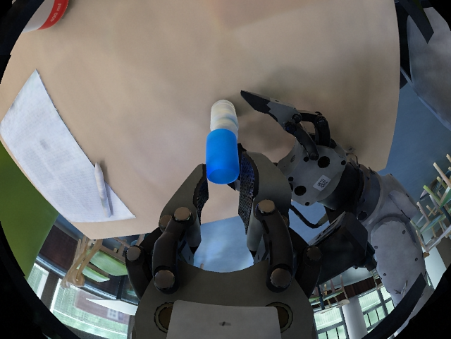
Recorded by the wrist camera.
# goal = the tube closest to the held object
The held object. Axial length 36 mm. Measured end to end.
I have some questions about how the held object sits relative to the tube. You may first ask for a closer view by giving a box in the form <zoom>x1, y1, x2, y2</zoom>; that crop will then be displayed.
<zoom>160, 80, 260, 180</zoom>
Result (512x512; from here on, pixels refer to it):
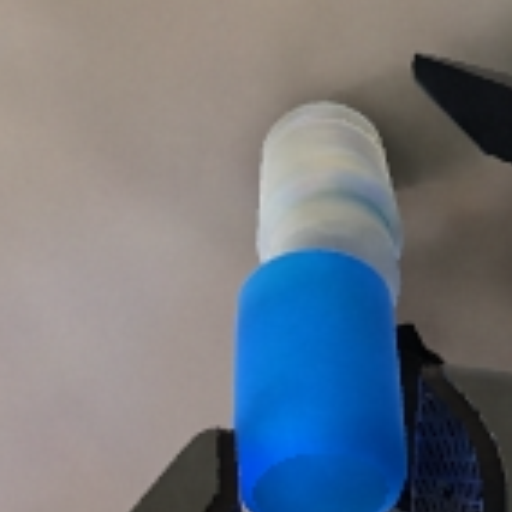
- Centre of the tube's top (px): [334, 288]
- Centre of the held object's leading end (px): [314, 307]
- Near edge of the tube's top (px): [330, 227]
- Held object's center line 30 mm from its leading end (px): [319, 458]
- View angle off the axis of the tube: 29°
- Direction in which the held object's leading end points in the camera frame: [-0.04, -0.80, 0.60]
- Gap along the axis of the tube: 5.2 mm
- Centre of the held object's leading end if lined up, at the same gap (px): [336, 303]
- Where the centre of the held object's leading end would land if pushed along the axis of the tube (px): [313, 291]
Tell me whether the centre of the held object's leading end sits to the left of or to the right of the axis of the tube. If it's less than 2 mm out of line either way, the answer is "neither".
Left
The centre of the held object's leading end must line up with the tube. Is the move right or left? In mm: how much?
Right, 3.4 mm
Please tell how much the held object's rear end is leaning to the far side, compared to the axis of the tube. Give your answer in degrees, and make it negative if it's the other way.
14
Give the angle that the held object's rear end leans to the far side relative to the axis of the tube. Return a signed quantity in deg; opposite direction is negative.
14
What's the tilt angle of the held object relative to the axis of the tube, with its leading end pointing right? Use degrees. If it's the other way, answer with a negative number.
1
